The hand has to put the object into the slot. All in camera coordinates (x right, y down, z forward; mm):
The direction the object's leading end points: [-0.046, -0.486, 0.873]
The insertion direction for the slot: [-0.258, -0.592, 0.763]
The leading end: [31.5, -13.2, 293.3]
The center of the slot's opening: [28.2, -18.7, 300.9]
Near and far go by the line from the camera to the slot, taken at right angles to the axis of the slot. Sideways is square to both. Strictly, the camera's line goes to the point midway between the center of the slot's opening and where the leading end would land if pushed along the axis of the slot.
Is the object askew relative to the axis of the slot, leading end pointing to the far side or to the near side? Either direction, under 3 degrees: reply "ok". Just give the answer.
Far side
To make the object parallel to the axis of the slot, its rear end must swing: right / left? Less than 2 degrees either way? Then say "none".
Right
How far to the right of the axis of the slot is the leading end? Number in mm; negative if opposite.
0.8
